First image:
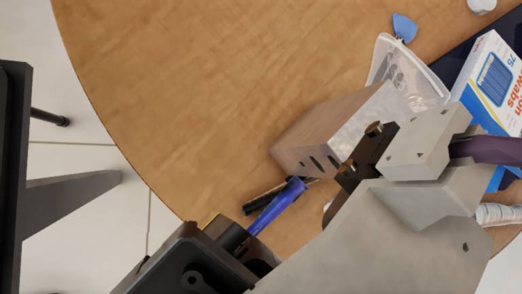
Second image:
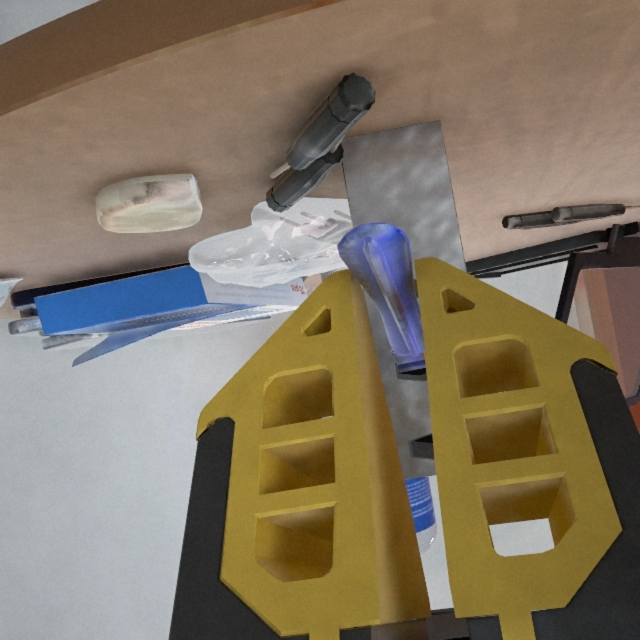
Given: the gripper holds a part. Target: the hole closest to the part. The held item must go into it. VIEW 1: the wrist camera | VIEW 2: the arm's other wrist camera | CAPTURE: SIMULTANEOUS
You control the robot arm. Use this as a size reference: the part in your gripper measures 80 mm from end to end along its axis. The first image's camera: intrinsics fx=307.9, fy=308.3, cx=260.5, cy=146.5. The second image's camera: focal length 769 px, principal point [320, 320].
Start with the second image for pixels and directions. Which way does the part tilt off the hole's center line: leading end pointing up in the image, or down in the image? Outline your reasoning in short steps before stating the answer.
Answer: Leading end at [421, 362]
50 mm back along its center line: [394, 298]
If it were straight, that would be at [433, 368]
The difference has a component of 70.3 px up in the image
At about 5.53 px/mm, that's 70.3 / 5.53 = 12.7 mm
Its rear end leans asin(12.7 / 50) = 15° that way, so its leading end points down in the image
So: Down
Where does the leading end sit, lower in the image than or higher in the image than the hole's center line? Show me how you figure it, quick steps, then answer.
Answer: Leading end at [421, 362], hole at [423, 367]
Gap along the axis ≈ 13.9 mm
Pushed straight in, it lands at [418, 361]
Its miss has a component of 5.9 px up in the image
Scale that way ≈ 3.83 px/mm
Offset = 5.9 / 3.83 = 1.5 mm
So: Higher
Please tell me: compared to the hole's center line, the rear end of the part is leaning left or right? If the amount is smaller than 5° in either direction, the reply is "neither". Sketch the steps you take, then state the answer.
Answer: Leading end at [421, 362]
50 mm back along its center line: [394, 298]
If it were straight, that would be at [433, 368]
The difference has a component of 38.2 px left
At about 5.57 px/mm, that's 38.2 / 5.57 = 6.9 mm
Its rear end leans asin(6.9 / 50) = 8° that way, so its leading end points right
So: Left
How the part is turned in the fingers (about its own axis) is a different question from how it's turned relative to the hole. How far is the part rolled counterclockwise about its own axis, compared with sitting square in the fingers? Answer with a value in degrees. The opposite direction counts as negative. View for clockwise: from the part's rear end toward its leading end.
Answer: 1
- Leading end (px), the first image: [302, 181]
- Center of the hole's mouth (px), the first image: [317, 164]
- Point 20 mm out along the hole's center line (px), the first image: [295, 187]
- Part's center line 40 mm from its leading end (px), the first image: [256, 228]
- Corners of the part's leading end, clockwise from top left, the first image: [295, 174], [307, 186], [309, 188], [296, 175]
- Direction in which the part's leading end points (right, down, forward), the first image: [0.70, -0.72, -0.02]
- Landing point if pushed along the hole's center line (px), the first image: [317, 165]
